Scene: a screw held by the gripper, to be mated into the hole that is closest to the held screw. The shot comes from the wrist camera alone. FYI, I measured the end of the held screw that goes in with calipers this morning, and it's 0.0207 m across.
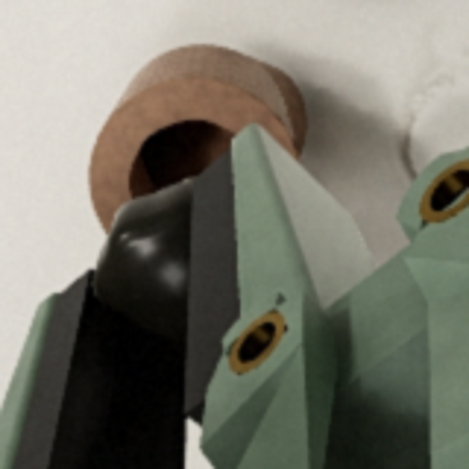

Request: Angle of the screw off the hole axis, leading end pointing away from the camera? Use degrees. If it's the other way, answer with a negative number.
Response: -8

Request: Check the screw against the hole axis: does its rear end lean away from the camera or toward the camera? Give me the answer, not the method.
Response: Away
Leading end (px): x=194, y=191
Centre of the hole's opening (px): x=194, y=183
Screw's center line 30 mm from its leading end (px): x=186, y=282
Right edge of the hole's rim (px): x=259, y=193
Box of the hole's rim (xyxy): [128, 119, 260, 245]
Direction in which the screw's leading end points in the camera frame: [0.07, -0.34, 0.94]
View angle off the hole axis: 18 degrees
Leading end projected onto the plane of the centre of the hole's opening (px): x=195, y=184
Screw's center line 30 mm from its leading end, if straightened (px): x=185, y=256
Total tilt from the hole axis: 8 degrees
